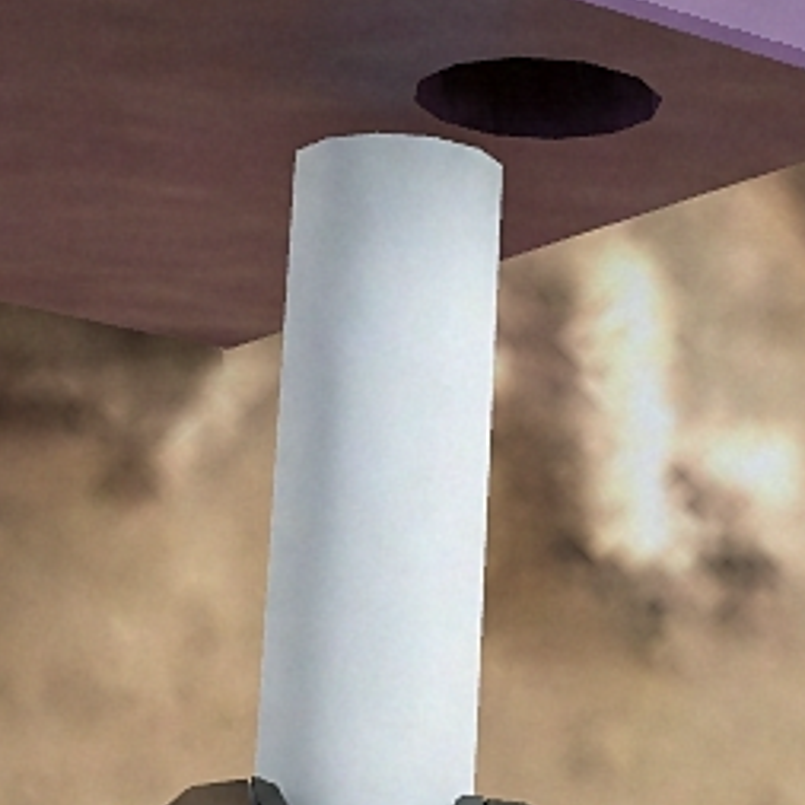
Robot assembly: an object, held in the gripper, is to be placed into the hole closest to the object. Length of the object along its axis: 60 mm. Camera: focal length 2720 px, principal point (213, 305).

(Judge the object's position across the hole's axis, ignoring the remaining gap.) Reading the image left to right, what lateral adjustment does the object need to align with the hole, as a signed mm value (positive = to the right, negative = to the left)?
+5.1 mm

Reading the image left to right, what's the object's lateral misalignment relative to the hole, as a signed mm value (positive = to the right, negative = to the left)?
-5.1 mm

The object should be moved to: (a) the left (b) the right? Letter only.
b
